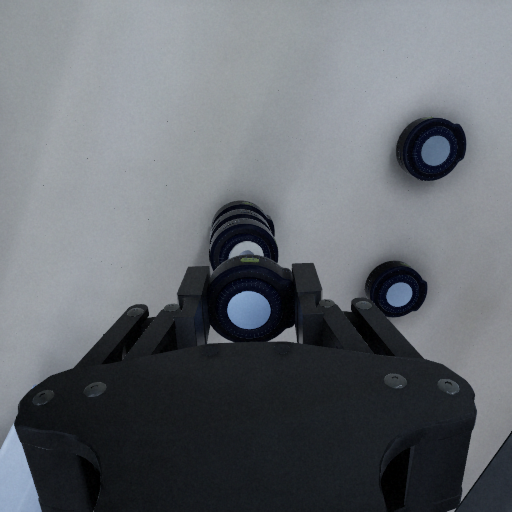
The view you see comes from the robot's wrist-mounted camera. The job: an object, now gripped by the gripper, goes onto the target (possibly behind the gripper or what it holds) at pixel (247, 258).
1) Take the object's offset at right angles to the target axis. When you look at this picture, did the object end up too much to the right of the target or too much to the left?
left
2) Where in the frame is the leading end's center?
[252, 292]
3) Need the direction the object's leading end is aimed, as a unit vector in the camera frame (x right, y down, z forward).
[0.01, -0.39, 0.92]
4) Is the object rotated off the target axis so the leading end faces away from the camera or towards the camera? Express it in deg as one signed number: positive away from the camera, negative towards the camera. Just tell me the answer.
-2
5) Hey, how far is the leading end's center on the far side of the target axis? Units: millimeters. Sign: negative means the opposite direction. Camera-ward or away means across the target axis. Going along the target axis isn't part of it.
0
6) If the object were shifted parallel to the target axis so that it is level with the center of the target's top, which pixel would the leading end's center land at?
[245, 257]
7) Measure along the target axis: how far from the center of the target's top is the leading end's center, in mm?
35 mm
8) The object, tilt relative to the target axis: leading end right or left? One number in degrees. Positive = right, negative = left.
+6
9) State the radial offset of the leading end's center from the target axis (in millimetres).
1 mm
